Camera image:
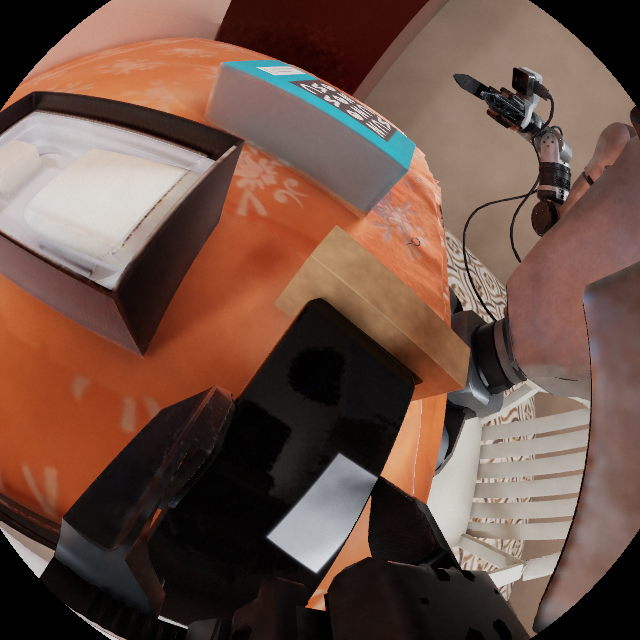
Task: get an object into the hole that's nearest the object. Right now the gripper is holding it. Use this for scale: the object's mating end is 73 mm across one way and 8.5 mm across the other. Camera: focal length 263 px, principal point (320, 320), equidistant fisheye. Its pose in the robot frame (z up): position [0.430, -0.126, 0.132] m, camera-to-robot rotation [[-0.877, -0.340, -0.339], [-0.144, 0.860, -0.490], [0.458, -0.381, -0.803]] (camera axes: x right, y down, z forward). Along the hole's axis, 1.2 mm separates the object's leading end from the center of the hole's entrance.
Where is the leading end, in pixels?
(368, 341)
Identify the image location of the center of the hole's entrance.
(371, 346)
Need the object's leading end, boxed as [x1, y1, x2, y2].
[314, 294, 415, 378]
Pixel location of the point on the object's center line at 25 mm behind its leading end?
(347, 381)
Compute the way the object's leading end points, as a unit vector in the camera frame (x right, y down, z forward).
[0.47, -0.70, 0.54]
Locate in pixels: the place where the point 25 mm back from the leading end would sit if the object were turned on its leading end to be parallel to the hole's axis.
(349, 382)
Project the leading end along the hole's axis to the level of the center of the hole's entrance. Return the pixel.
(369, 339)
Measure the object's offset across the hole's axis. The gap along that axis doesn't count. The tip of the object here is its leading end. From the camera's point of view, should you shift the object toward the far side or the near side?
The far side
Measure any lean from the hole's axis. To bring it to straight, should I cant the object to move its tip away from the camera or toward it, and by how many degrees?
Tip away from the camera, 2°
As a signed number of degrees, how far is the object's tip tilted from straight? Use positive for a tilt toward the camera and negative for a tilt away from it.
+2°
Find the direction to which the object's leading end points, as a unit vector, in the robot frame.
[-0.35, -0.93, 0.05]
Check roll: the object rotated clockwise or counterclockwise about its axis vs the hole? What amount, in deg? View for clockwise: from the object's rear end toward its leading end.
1° clockwise
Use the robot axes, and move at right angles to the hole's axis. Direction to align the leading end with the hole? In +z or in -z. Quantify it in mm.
4 mm -z
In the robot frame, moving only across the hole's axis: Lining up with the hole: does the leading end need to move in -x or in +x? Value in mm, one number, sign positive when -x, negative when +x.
+4
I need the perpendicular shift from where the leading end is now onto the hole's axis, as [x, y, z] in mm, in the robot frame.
[-4.3, 1.5, -3.7]
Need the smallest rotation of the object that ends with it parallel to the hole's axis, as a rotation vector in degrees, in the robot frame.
[3, -1, 1]
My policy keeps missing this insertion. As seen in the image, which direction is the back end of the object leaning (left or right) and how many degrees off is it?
Left, 2 degrees
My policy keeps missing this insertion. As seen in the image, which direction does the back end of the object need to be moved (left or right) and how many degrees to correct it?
Right, 2 degrees
